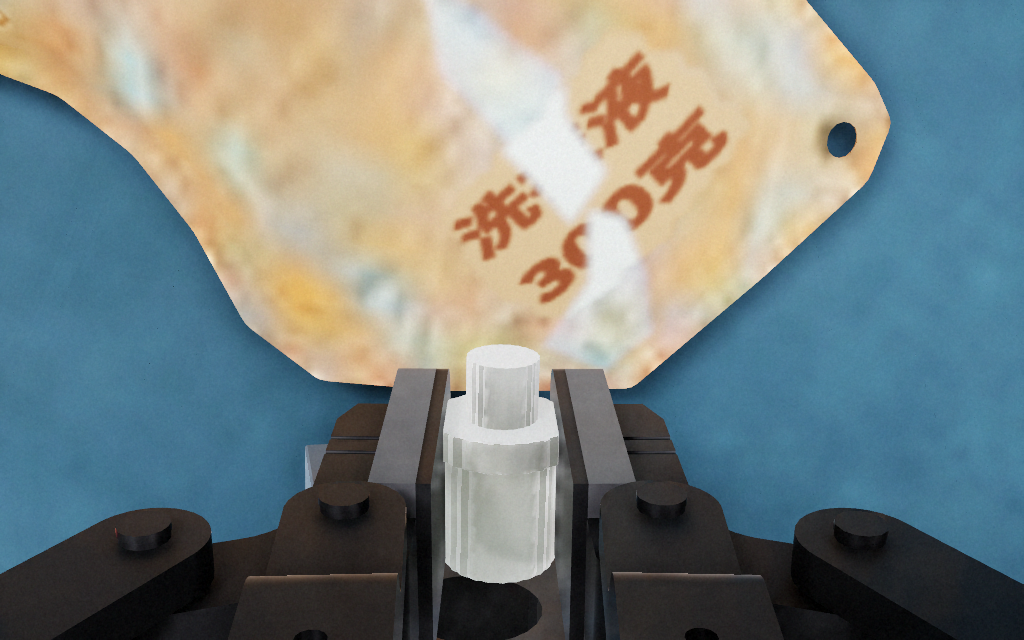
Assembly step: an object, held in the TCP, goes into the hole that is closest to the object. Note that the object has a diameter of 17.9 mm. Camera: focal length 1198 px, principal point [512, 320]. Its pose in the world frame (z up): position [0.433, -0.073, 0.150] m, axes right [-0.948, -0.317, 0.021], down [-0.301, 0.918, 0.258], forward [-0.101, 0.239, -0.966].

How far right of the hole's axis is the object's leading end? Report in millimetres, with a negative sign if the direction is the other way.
3.1
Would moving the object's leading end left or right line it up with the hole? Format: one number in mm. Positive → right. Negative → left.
-3.1
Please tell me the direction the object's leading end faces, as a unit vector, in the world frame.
[-0.29, 0.96, -0.04]
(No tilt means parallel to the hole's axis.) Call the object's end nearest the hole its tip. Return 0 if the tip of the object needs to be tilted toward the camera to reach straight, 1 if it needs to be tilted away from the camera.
0
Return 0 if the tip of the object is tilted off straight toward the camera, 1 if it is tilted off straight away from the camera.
1
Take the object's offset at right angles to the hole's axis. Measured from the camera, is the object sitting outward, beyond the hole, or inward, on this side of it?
Inward
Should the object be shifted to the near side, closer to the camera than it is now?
No
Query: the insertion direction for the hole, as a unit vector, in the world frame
[-0.28, 0.96, 0.00]
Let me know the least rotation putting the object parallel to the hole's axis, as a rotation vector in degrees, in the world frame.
[2, 1, -1]
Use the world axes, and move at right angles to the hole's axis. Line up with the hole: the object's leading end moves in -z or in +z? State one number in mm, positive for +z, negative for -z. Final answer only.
-5.1
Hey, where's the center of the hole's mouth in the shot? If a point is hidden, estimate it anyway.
[473, 607]
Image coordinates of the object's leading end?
[498, 557]
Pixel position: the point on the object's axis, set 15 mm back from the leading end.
[500, 452]
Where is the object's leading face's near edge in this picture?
[497, 586]
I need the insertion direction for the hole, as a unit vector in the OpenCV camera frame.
[-0.03, 0.97, 0.26]
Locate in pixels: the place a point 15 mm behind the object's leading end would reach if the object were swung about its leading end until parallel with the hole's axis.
[501, 450]
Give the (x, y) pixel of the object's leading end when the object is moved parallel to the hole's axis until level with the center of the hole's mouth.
[495, 627]
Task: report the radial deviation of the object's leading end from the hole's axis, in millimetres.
5.9
